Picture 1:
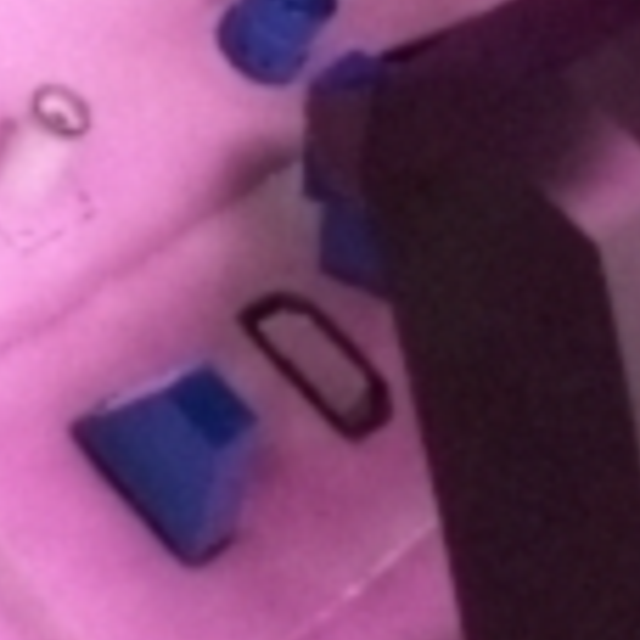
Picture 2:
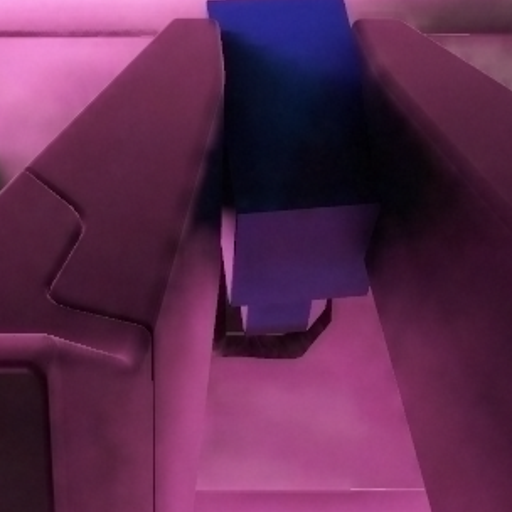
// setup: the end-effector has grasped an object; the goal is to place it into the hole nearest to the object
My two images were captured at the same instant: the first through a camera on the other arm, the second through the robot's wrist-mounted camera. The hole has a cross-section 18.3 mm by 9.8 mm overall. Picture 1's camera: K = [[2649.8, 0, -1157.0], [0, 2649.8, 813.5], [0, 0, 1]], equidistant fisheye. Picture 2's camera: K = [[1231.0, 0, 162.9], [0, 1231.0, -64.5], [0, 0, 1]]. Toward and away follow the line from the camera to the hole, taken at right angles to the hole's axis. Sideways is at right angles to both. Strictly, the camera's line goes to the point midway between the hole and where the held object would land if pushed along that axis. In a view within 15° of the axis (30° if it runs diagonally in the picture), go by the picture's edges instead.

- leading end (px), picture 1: (386, 282)
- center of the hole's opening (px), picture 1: (322, 361)
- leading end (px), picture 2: (273, 251)
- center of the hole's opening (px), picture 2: (267, 250)
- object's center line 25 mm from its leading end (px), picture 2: (291, 105)
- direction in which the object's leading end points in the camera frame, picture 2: [0.01, 0.67, 0.74]
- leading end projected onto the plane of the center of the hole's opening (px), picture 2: (260, 254)
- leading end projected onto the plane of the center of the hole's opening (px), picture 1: (321, 366)
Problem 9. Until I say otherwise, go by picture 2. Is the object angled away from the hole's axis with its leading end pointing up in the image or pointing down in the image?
down
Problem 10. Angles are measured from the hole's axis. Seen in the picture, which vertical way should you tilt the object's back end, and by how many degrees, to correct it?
Down, 27°
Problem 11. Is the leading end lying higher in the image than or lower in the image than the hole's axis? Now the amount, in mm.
lower, 0.4 mm
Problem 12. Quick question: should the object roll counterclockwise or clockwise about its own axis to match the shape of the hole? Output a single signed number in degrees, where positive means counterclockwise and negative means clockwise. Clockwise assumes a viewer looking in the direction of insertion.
-5
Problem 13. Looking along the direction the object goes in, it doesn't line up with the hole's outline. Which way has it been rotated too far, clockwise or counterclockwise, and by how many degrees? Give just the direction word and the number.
counterclockwise 5
